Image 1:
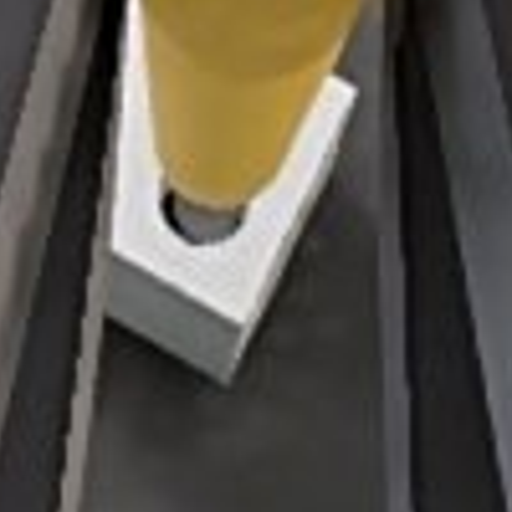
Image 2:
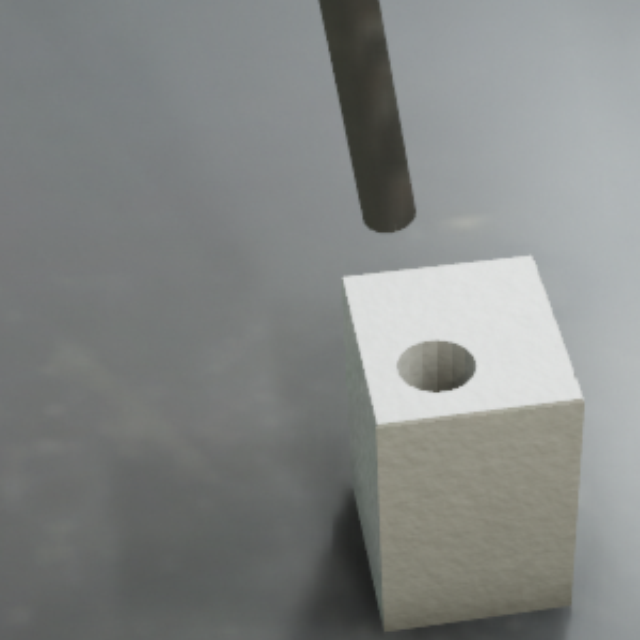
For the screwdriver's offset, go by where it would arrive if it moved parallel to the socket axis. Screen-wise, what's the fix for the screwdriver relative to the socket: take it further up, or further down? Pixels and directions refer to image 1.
Take it further up on the screen.
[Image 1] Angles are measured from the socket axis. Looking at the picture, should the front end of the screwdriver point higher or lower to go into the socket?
lower
